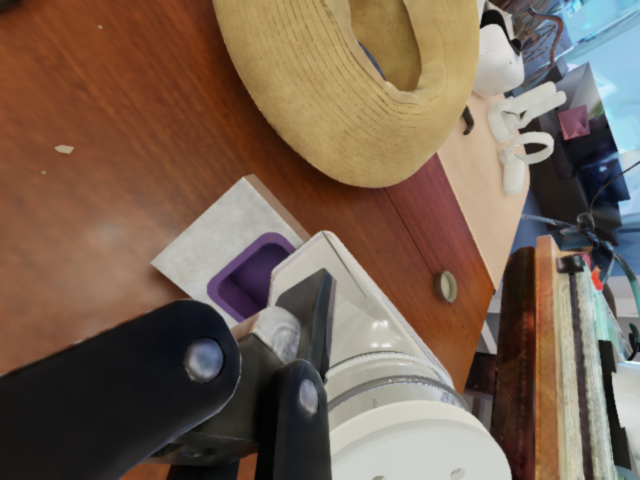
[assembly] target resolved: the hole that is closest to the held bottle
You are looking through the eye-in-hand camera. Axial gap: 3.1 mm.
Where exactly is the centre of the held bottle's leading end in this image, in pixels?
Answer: (319, 275)
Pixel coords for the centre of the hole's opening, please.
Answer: (271, 291)
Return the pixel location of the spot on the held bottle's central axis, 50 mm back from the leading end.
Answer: (338, 328)
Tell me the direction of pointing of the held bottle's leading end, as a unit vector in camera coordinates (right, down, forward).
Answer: [-0.14, -0.26, 0.96]
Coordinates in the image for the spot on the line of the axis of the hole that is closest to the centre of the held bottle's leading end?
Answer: (270, 294)
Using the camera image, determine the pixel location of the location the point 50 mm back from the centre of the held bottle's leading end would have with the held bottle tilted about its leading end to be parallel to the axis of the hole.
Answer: (330, 333)
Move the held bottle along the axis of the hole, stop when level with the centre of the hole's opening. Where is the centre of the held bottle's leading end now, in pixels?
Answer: (319, 273)
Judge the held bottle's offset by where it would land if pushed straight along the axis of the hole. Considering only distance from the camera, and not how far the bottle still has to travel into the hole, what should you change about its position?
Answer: Move it farther from the camera
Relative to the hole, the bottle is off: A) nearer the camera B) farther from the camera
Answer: A
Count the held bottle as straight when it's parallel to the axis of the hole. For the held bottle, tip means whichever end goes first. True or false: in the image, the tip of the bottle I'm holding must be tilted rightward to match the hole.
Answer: True
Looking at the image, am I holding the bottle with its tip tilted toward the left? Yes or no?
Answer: Yes
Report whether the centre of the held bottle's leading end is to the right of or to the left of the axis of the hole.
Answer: Right
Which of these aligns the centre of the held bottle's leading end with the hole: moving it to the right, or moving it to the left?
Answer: Left
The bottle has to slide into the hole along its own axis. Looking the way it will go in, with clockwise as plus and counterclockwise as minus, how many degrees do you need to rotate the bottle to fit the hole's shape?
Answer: -2°
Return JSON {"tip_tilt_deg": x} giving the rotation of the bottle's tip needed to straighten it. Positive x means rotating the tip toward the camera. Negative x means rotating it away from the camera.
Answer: {"tip_tilt_deg": 3}
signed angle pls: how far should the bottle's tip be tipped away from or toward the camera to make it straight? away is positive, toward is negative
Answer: -3°
